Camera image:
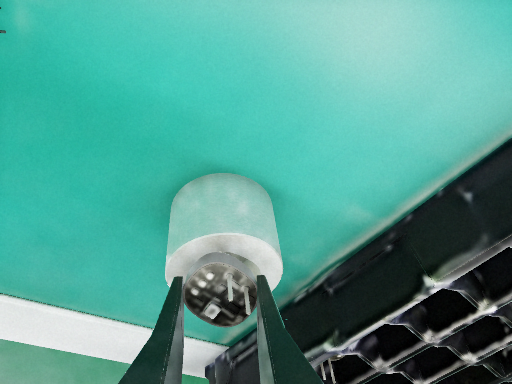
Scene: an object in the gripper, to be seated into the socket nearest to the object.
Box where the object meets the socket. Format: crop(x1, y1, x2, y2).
crop(120, 184, 320, 384)
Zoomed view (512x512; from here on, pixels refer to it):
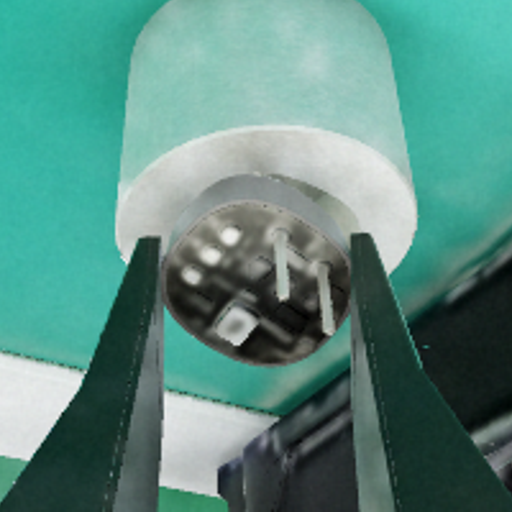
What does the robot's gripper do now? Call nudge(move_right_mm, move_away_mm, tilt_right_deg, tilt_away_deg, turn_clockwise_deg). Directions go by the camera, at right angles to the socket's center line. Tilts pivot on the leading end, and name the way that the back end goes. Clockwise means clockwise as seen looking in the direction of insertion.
nudge(1.6, 2.6, 0, 23, 0)
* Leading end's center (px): [258, 249]
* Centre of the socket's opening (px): [268, 233]
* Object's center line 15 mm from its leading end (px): [259, 303]
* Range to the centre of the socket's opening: 17.4 cm
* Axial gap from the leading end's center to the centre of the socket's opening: 5.1 mm
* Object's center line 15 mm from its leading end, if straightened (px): [261, 335]
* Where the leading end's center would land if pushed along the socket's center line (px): [257, 223]
